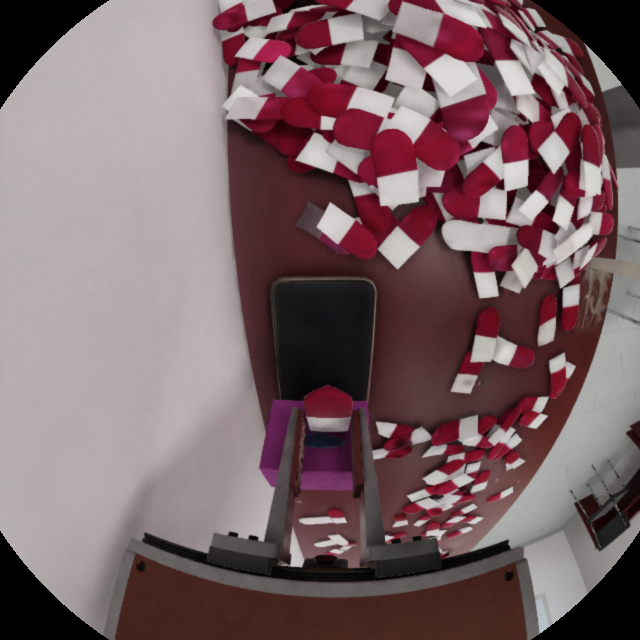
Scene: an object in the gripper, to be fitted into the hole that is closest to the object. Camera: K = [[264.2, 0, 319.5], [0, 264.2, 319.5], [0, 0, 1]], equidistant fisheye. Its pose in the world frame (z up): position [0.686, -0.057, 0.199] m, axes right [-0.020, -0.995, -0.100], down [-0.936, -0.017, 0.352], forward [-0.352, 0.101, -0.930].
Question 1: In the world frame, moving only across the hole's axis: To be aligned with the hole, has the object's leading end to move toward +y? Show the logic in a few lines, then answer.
Move to the right ≈ -7.6 mm, along [0.04, -0.99, -0.14]
Move further from the camera ≈ -5.9 mm, along [0.27, 0.15, -0.95]
y: -7.6 × -0.99 + -5.9 × 0.15 = 6.6 mm
Answer: yes
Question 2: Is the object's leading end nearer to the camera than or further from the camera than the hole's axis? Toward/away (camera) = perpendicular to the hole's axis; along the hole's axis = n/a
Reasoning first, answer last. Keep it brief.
Leading end at [329, 428], hole at [317, 439]
Gap along the axis ≈ 3.0 mm
Pushed straight in, it lands at [329, 430]
Its miss has a component of 8.0 px further from the camera
Scale that way ≈ 1.36 px/mm
Offset = 8.0 / 1.36 = 5.9 mm
Answer: further
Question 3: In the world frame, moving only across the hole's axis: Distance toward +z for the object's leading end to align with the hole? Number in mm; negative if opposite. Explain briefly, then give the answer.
Move to the right ≈ -7.6 mm, along [0.04, -0.99, -0.14]
Move further from the camera ≈ -5.9 mm, along [0.27, 0.15, -0.95]
z: -7.6 × -0.14 + -5.9 × -0.95 = 6.7 mm
Answer: +6.7
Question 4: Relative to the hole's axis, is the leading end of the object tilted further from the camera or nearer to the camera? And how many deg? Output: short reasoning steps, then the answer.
Leading end at [329, 428]
50 mm back along its center line: [327, 391]
If it were straight, that would be at [326, 376]
The difference has a component of 14.8 px nearer to the camera
At about 1.62 px/mm, that's 14.8 / 1.62 = 9.1 mm
Its tail end leans asin(9.1 / 50) = 10° that way, so its leading end points further from the camera
Answer: 10 deg further
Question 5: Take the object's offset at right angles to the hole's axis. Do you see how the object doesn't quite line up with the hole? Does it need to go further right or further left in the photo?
It needs to go further left.
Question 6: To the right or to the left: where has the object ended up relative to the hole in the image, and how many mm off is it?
To the right, 7.6 mm
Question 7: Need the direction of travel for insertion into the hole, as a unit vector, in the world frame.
[-0.96, 0.00, -0.27]
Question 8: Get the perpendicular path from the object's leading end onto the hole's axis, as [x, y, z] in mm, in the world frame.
[-1.9, 6.7, 6.7]
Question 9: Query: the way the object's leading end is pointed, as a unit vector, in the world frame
[-0.90, 0.02, -0.44]
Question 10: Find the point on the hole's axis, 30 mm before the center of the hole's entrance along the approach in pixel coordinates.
[314, 413]
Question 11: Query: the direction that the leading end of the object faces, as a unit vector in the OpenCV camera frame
[0.04, 0.68, 0.73]
